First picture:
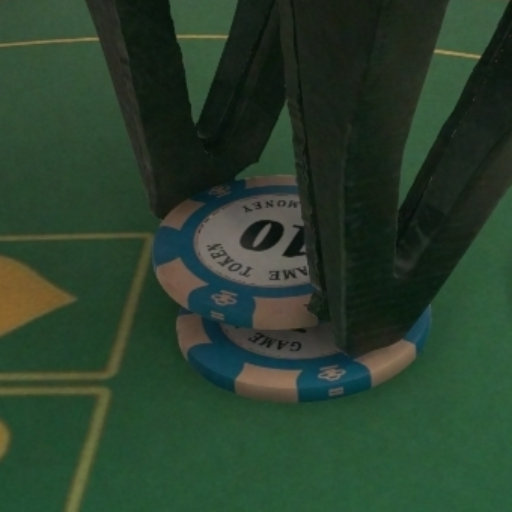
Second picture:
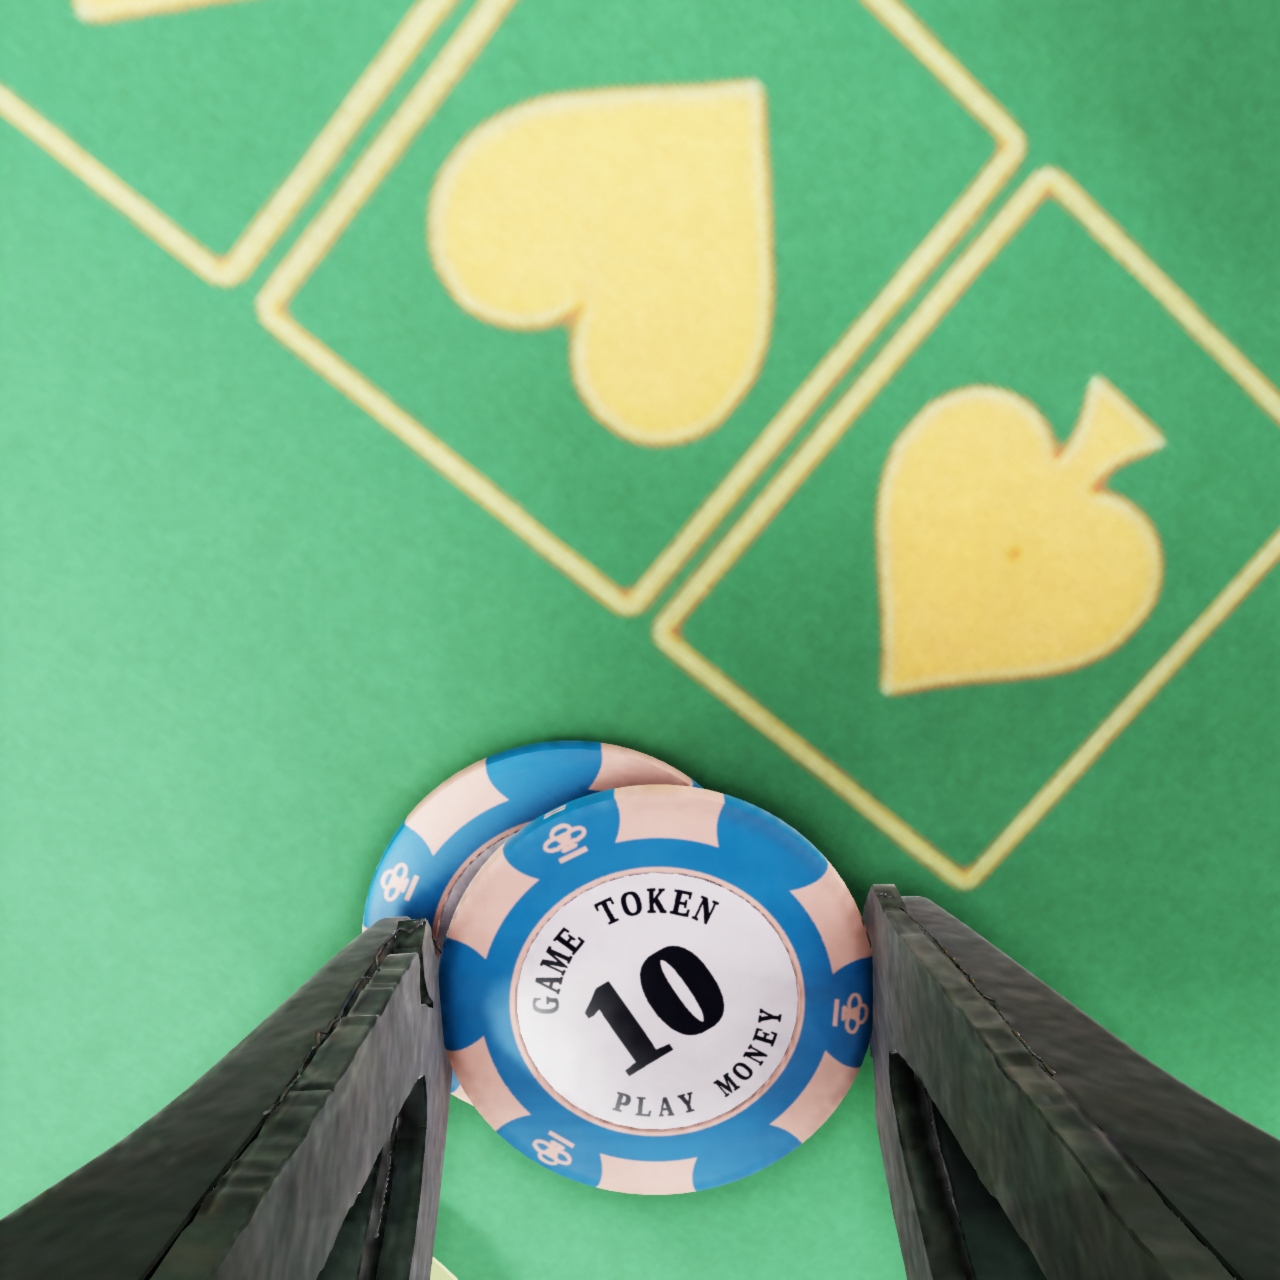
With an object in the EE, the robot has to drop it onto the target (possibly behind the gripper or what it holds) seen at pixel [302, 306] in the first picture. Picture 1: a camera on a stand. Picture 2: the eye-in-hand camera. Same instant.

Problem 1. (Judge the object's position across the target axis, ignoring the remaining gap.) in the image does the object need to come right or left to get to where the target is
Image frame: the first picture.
right

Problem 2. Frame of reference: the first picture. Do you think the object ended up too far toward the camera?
No

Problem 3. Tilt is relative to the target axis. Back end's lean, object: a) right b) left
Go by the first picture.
a

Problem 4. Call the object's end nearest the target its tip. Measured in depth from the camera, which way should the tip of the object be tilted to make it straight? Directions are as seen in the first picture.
Toward the camera

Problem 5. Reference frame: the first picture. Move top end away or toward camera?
away

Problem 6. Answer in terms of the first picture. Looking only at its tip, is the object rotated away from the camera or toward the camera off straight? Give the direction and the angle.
Away from the camera, 3°
